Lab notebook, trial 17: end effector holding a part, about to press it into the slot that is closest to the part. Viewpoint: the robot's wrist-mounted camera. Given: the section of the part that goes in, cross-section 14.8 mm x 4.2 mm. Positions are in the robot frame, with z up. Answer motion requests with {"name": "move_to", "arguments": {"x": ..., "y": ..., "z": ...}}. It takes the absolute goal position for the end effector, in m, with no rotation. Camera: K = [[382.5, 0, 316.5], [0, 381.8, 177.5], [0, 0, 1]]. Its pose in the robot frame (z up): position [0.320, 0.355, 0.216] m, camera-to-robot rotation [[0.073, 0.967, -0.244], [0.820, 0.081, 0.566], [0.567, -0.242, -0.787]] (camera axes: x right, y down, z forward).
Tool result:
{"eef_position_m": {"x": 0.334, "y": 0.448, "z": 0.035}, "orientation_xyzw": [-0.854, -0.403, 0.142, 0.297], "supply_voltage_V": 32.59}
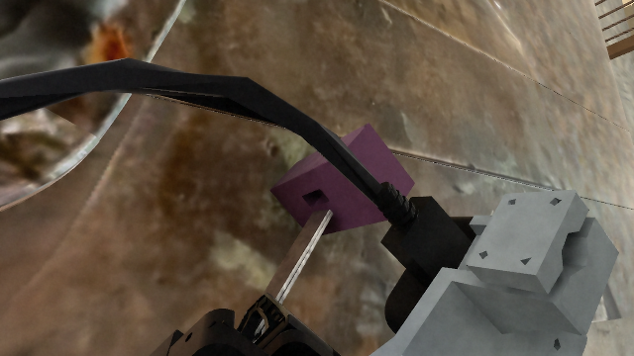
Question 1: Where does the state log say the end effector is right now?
{"x": 0.334, "y": 0.448, "z": 0.035}
